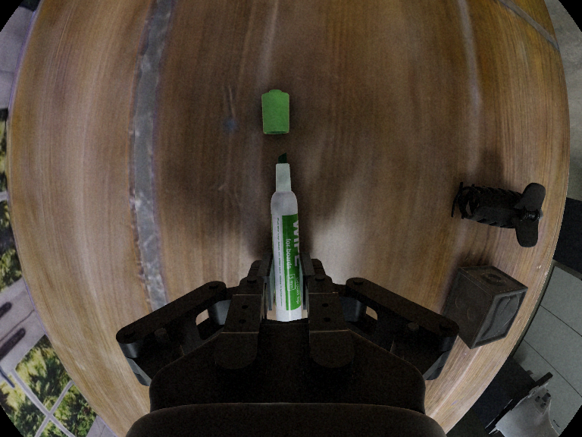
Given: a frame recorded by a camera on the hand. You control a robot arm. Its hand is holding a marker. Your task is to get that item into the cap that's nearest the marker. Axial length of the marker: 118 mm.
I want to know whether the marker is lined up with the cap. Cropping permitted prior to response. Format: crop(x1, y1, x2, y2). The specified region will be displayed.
crop(220, 100, 330, 210)
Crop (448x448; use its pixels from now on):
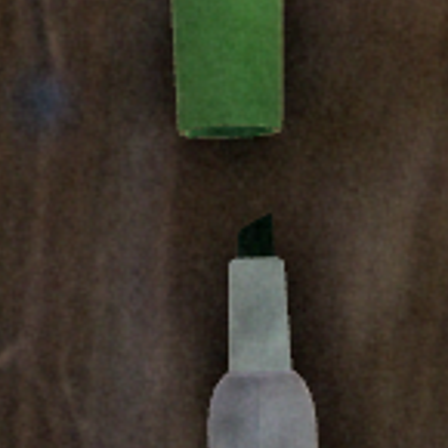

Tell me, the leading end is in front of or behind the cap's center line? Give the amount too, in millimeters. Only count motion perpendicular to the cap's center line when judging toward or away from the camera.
Can't tell exactly from this view: probably between 7.0 mm in front and 8.0 mm behind. A closer look or another angle would help.
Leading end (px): [260, 213]
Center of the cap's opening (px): [230, 131]
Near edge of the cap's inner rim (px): [229, 125]
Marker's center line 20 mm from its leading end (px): [265, 349]
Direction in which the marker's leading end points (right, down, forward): [-0.03, -0.98, -0.20]
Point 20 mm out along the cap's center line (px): [234, 262]
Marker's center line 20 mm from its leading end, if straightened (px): [265, 349]
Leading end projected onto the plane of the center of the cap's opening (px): [258, 126]
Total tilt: 2°
